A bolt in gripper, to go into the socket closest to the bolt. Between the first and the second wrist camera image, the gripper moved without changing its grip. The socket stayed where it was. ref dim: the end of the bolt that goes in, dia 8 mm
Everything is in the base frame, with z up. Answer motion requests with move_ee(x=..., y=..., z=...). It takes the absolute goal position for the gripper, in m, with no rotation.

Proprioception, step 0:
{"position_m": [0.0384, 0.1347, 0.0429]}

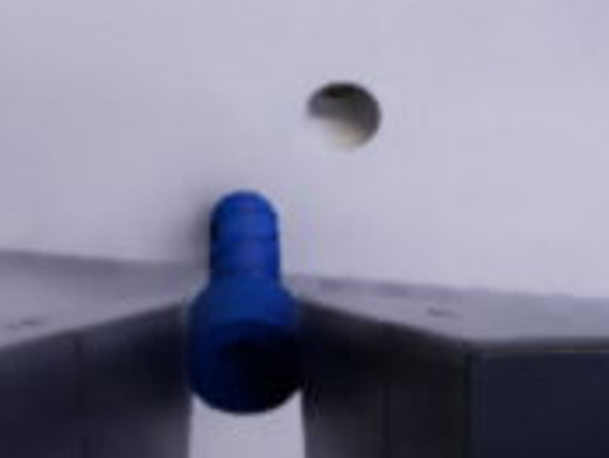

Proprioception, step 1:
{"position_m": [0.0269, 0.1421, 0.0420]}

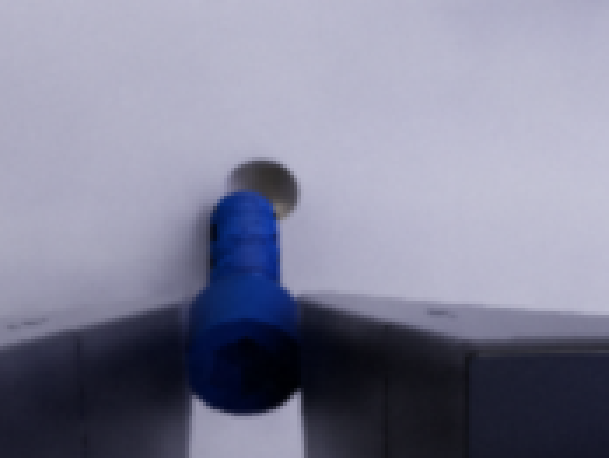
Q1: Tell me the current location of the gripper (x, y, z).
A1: [0.0269, 0.1421, 0.0420]

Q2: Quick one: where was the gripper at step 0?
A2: [0.0384, 0.1347, 0.0429]

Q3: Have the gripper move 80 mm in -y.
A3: move_ee(x=0.0269, y=0.0621, z=0.0420)

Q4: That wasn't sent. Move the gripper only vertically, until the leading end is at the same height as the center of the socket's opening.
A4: move_ee(x=0.0269, y=0.1421, z=0.0394)
